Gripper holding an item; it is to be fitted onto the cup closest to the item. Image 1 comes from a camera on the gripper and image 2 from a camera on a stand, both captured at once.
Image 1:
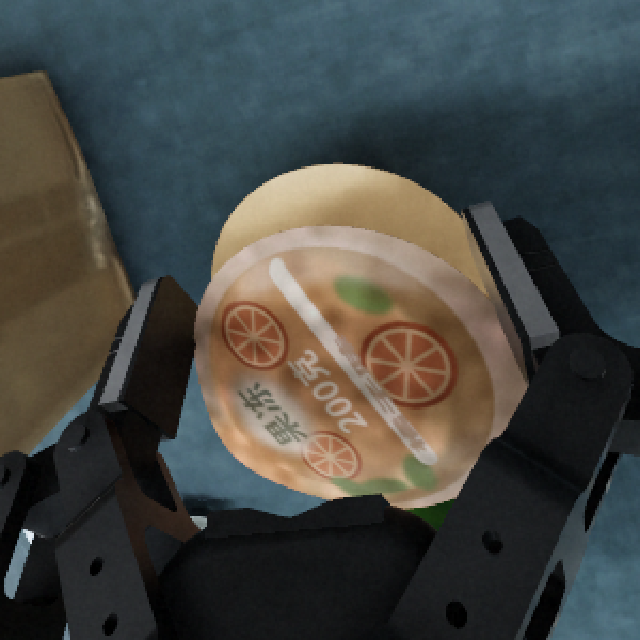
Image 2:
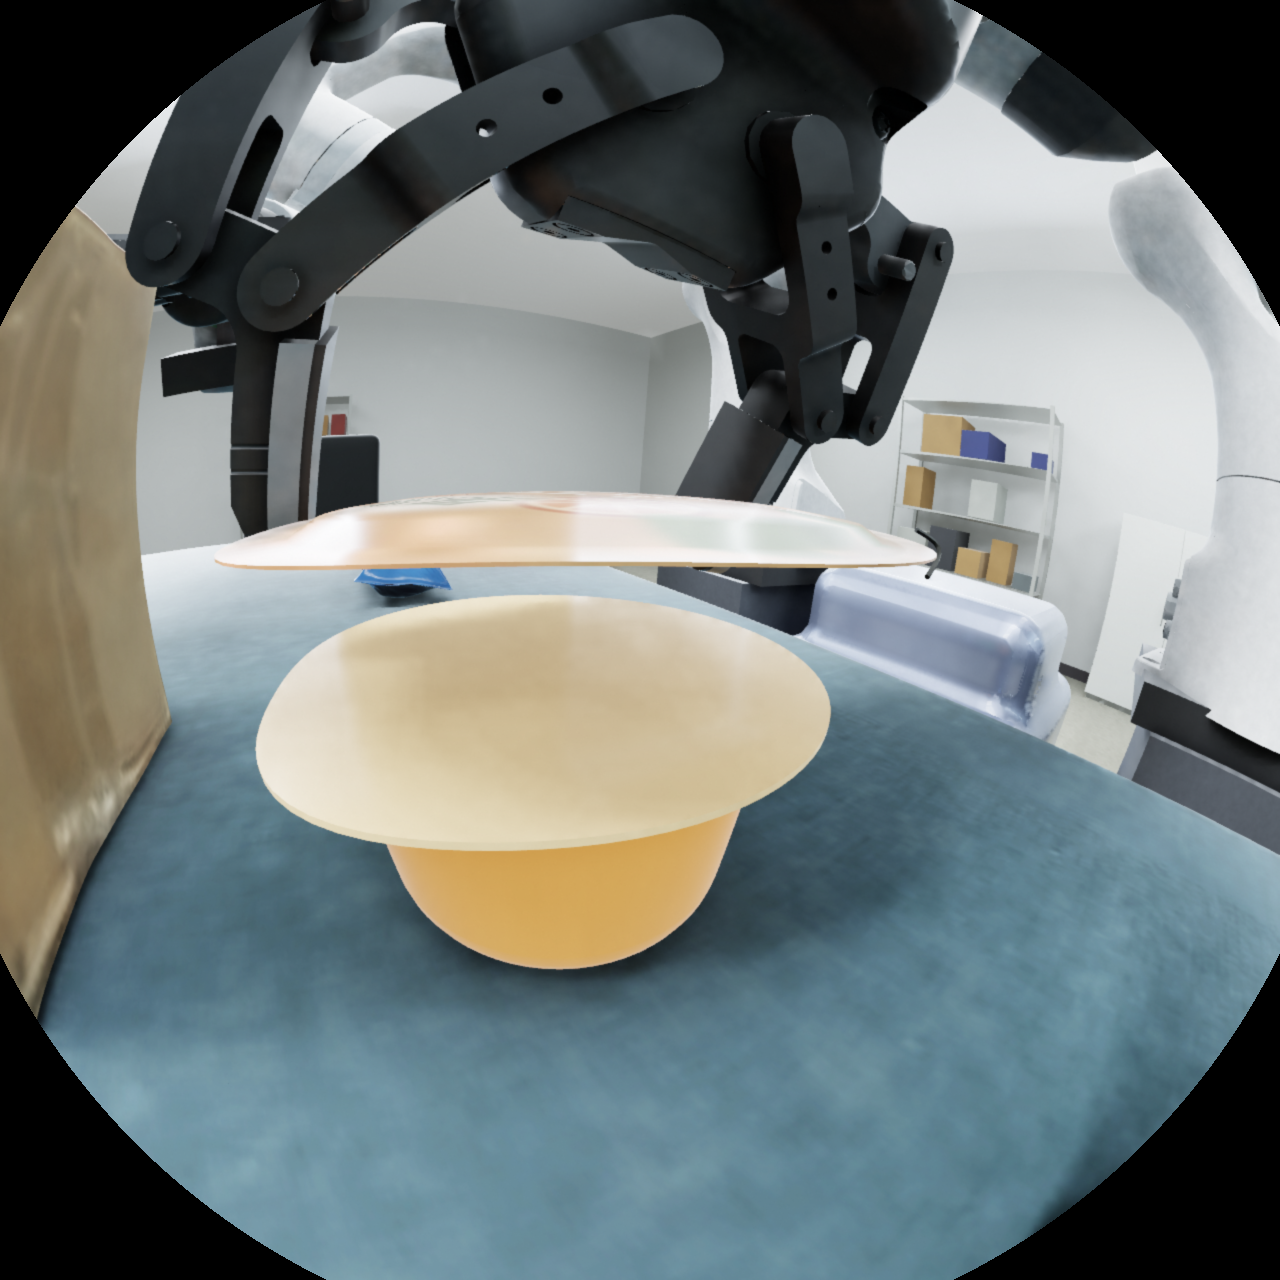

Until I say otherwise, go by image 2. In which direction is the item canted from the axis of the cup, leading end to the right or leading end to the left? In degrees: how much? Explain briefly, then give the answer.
Leading end at (588, 513)
10 mm back along its center line: (590, 442)
If it were straight, that would be at (592, 442)
The difference has a component of 1.9 px to the left
At about 7.25 px/mm, that's 1.9 / 7.25 = 0.3 mm
Its back end leans asin(0.3 / 10) = 2° that way, so its leading end points to the right
Answer: 2° right

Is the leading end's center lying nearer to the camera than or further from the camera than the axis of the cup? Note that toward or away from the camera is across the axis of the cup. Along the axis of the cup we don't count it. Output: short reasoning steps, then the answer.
Image 2: leading end at (588, 513), cup at (546, 660)
Image 1: leading end at (338, 385), cup at (339, 308)
Let g be the gap along the axis, d the offset away from image 2's camera, and s the offset to the right in image 2
s ≈ 5.5 mm
In image 2 it looks 20.5 mm out along the axis: 0.94 g + 0.35 d - 0.01 s = 20.5
In image 1 it looks 19.3 mm out along the axis: 0.58 g - 0.81 d - 0.12 s = 19.3
Solving: g = 24.5 mm, d = -7.1 mm
Answer: nearer

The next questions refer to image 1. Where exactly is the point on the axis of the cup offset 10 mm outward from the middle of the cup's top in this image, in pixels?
(332, 327)

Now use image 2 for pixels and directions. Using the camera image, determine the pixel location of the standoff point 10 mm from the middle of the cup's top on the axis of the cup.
(547, 601)

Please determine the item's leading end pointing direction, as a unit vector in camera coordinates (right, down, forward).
[-0.05, 0.95, 0.31]

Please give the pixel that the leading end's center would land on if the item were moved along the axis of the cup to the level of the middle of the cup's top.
(581, 677)

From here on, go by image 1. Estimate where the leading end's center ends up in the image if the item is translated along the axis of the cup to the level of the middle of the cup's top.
(352, 330)

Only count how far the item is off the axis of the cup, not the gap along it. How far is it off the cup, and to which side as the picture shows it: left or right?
6.2 mm to the right

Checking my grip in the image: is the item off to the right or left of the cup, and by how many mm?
Right, 6.2 mm
